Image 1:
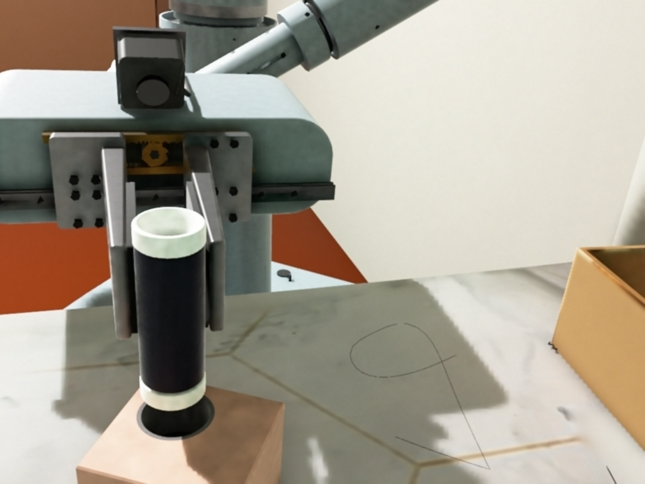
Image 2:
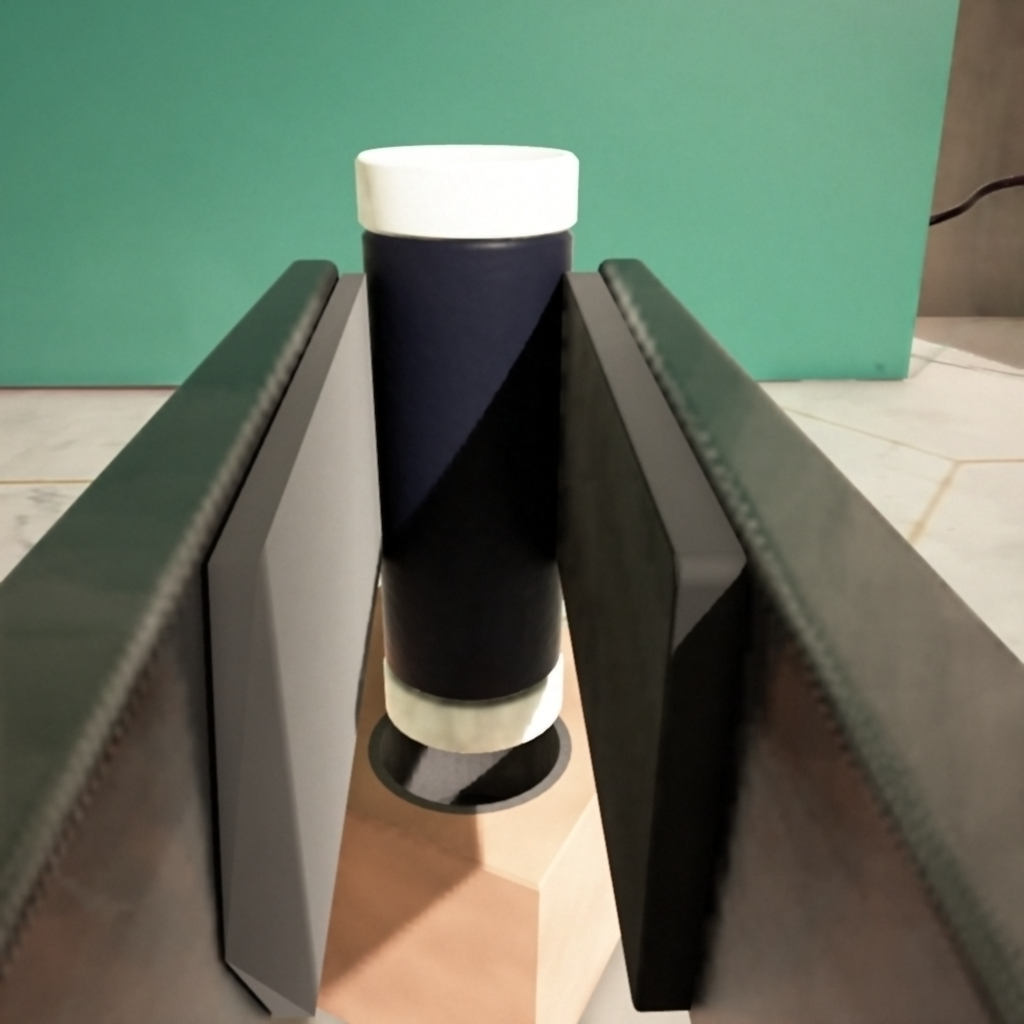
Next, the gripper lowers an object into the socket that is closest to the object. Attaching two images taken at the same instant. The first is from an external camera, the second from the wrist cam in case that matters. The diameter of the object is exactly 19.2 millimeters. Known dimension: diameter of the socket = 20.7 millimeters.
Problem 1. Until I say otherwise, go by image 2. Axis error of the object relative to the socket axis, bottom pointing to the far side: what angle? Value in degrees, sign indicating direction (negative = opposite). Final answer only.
-1
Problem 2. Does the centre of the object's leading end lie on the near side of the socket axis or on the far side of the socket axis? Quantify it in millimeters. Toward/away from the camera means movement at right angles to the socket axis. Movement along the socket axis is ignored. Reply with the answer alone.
Near side, 2.1 mm
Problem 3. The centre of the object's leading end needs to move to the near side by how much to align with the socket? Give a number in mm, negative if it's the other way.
-2.1
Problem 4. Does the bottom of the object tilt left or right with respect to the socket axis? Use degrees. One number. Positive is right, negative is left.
0
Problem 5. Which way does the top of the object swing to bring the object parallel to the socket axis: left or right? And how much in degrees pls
0°
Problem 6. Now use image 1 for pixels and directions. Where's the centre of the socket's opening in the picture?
(175, 413)
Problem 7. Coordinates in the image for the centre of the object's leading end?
(173, 389)
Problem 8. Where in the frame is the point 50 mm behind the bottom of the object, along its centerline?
(169, 245)
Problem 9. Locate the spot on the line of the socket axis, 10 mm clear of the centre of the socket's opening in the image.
(175, 387)
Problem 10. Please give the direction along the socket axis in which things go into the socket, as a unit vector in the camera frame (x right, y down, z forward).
[-0.07, 0.89, 0.44]
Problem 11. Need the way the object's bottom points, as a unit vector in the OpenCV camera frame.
[-0.08, 0.88, 0.46]
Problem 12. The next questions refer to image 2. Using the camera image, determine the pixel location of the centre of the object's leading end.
(474, 700)
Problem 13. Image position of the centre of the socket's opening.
(470, 742)
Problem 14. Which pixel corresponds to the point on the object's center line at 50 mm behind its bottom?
(468, 235)
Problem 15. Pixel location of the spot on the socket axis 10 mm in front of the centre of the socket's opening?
(469, 670)
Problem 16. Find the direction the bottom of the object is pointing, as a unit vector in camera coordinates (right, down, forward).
[-0.01, 0.91, 0.41]
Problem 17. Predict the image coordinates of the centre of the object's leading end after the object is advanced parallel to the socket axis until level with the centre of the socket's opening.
(474, 754)
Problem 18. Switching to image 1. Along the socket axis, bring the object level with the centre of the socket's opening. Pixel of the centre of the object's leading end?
(174, 409)
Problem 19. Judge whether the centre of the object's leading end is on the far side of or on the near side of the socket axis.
Far side
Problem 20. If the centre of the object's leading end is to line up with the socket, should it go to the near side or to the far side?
Near side
